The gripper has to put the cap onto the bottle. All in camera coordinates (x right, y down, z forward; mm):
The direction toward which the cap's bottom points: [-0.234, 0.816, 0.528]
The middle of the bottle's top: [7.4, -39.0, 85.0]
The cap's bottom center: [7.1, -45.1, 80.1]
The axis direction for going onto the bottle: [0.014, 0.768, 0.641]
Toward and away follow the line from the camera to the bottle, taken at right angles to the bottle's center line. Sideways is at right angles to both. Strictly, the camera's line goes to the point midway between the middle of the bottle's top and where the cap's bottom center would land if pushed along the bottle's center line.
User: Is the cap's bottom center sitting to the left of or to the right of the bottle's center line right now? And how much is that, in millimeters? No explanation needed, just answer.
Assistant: 0 mm
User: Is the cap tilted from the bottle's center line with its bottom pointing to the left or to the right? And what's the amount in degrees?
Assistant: 14° left
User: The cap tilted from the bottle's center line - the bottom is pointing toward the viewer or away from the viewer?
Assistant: Toward
